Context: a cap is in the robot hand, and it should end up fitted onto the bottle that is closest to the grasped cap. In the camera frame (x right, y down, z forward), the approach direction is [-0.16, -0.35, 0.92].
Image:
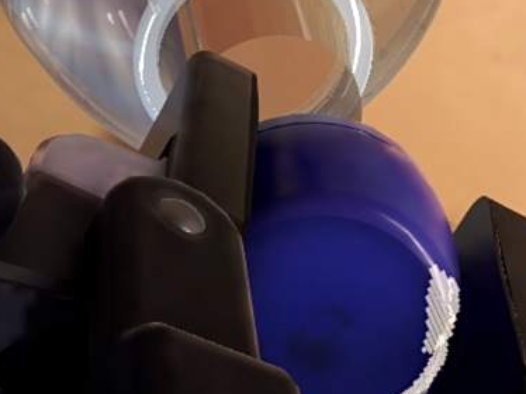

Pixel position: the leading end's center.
(307, 235)
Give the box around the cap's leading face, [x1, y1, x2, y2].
[172, 109, 440, 356]
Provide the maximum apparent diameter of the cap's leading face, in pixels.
268 px
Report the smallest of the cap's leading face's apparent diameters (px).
245 px
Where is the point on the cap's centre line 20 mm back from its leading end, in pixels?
(317, 324)
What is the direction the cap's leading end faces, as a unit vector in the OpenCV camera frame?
[-0.04, -0.24, 0.97]
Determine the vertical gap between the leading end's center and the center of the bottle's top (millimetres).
27 mm
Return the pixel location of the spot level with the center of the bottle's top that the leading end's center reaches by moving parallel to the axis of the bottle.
(273, 123)
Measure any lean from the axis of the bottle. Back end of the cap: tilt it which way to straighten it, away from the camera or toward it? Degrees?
Away from the camera, 8°
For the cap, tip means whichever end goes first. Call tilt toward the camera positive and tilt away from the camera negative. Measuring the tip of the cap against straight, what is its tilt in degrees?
-8°
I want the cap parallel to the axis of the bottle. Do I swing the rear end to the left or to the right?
Right
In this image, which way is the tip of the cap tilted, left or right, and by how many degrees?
Right, 4 degrees
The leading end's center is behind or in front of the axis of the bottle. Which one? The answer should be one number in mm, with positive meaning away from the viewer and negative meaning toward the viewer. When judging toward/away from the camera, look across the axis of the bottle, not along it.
+1
